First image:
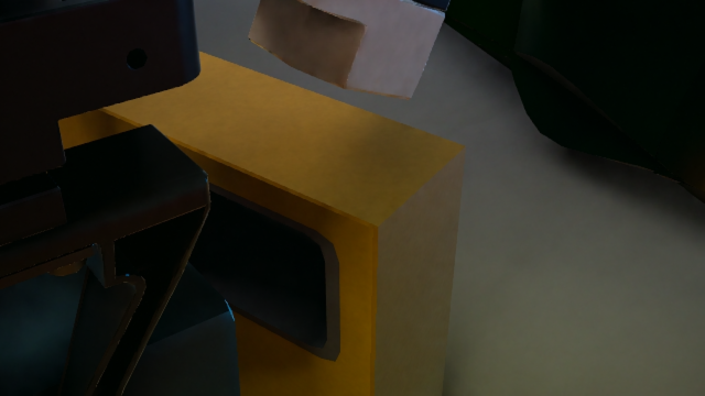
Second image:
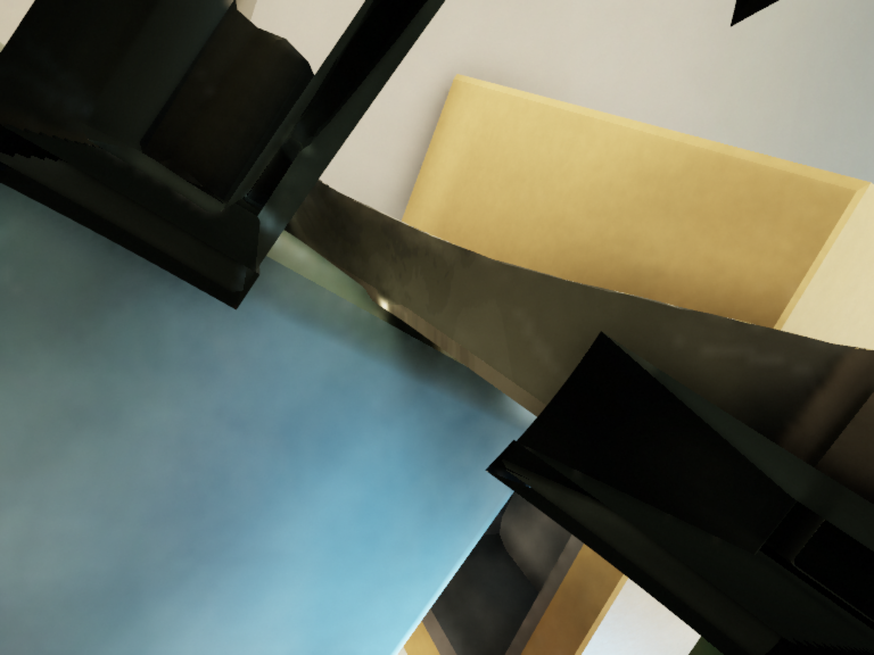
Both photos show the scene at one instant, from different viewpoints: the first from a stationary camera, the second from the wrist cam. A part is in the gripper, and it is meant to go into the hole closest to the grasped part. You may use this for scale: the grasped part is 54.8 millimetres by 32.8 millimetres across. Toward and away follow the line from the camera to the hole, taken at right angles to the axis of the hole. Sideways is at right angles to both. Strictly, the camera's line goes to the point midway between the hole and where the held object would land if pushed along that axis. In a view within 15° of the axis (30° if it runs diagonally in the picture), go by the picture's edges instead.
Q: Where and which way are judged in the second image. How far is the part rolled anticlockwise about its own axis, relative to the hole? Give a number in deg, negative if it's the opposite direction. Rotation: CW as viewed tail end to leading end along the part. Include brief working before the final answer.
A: Across its leading end, its midline runs from (309,638) to (499,368)
Matched to the hole, that would run from (307,632) to (504,372)
So it's rolled about 3° anticlockwise
Answer: 3

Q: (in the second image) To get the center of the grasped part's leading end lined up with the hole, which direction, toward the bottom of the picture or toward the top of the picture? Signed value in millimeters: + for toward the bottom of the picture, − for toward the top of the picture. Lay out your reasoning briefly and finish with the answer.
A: Leading end at (402,506), hole at (491,490)
Gap along the axis ≈ 17.8 mm
Pushed straight in, it lands at (488,501)
Its miss has a component of 10.9 px toward the bottom of the picture
Scale that way ≈ 6.03 px/mm
Offset = 10.9 / 6.03 = 1.8 mm
Answer: -1.8

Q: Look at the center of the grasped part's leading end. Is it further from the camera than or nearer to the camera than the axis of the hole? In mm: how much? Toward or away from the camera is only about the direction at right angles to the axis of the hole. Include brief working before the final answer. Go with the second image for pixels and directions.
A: The second image: leading end at (402,506), hole at (491,490)
The first image: leading end at (184,298), hole at (231,254)
Let g be the gap along the axis, d the offset away from the second image's camera, and s the offset downward in the second image
s ≈ 1.8 mm
In the second image it looks 13.8 mm out along the axis: 0.75 g + 0.67 d - 0.01 s = 13.8
In the first image it looks 1.1 mm across the axis (down is positive): 0.99 d + 0.13 s = 1.1
Solving: g = 17.6 mm, d = 0.9 mm
Answer: Further, 0.9 mm

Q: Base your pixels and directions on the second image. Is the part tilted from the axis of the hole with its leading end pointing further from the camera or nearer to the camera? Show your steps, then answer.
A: If it were straight, the part would be seen about 57° from end-on
It's seen about 43° from end-on
Its tail end leans 57 - 43 = 14° nearer to the camera, so its leading end points further from the camera
Answer: Further

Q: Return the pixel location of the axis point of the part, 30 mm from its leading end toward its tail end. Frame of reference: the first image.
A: (53,351)

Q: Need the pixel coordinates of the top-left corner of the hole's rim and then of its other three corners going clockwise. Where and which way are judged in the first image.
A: (138,157), (324,242), (327,355), (157,264)

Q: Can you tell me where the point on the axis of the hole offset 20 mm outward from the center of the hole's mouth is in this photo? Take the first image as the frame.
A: (171,302)

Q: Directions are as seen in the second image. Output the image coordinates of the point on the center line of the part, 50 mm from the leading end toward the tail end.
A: (61,423)

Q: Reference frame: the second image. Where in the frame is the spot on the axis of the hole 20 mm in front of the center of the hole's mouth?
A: (393,494)

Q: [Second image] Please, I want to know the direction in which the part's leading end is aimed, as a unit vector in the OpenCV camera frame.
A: [0.62, 0.37, 0.69]

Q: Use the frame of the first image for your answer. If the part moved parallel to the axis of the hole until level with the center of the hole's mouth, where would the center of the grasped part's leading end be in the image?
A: (237,256)
